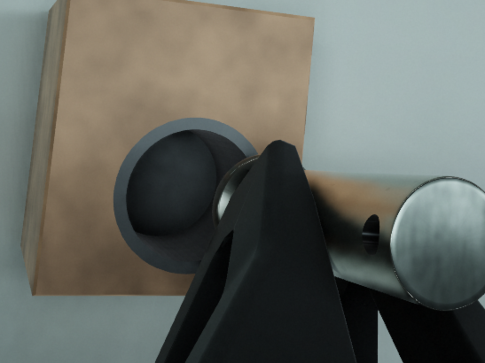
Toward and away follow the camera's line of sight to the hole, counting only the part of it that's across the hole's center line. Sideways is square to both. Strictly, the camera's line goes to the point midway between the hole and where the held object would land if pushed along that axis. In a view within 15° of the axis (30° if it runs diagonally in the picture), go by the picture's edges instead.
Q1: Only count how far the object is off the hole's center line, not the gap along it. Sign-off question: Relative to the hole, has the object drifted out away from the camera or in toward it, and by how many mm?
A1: Out away from the camera, 12 mm
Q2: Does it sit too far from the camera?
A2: Yes.
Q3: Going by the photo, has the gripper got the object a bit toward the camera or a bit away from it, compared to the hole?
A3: A bit away from the camera, 12 mm.
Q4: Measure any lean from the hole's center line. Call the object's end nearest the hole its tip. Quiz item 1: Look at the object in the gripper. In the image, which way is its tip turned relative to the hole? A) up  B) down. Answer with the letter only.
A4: B
